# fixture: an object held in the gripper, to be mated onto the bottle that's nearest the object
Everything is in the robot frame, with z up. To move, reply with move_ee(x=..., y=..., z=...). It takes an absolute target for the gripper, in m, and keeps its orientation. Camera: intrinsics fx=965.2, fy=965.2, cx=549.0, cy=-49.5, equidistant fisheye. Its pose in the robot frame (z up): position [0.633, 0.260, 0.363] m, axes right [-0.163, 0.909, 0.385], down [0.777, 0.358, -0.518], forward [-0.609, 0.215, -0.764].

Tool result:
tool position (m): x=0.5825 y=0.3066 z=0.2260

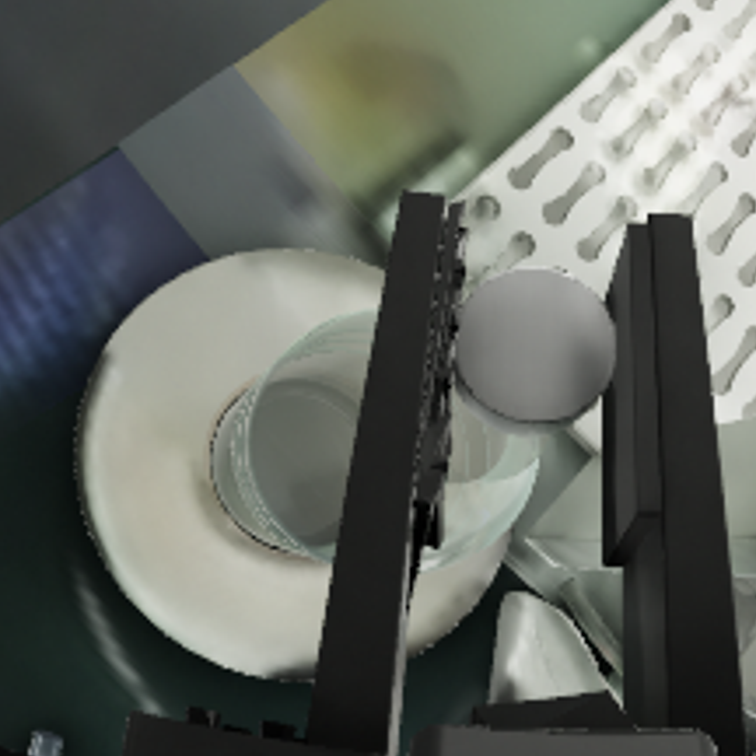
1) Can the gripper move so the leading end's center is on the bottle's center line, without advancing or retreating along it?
move_ee(x=0.5914, y=0.3043, z=0.2260)
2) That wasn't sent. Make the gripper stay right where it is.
move_ee(x=0.5825, y=0.3066, z=0.2260)
